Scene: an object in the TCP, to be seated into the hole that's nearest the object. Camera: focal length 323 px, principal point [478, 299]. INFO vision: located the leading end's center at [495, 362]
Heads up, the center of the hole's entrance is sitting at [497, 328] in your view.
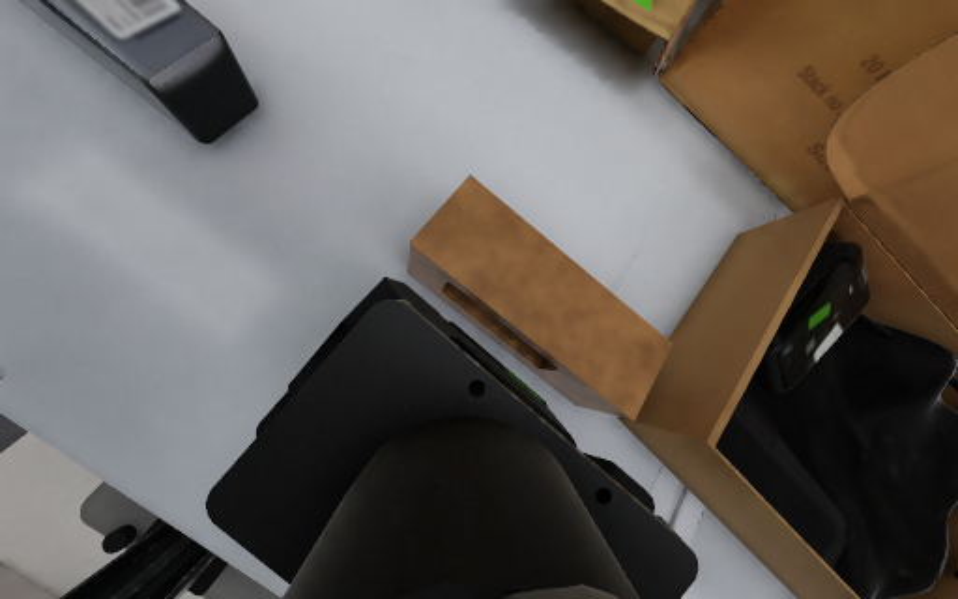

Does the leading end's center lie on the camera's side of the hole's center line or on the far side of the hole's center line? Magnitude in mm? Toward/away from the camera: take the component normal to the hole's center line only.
Unclear from this view: somewhere between 2 mm to the camera's side and 15 mm to the far side. I'd look again from closer, or from another side.
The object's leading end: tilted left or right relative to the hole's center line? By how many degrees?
3° right
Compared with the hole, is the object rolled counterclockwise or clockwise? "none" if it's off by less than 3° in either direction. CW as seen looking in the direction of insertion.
none
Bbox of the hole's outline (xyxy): [440, 280, 561, 370]
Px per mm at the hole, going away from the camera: 0.5
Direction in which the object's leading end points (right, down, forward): [0.62, -0.73, 0.29]
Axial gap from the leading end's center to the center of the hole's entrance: 15 mm
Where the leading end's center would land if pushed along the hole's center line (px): [510, 339]
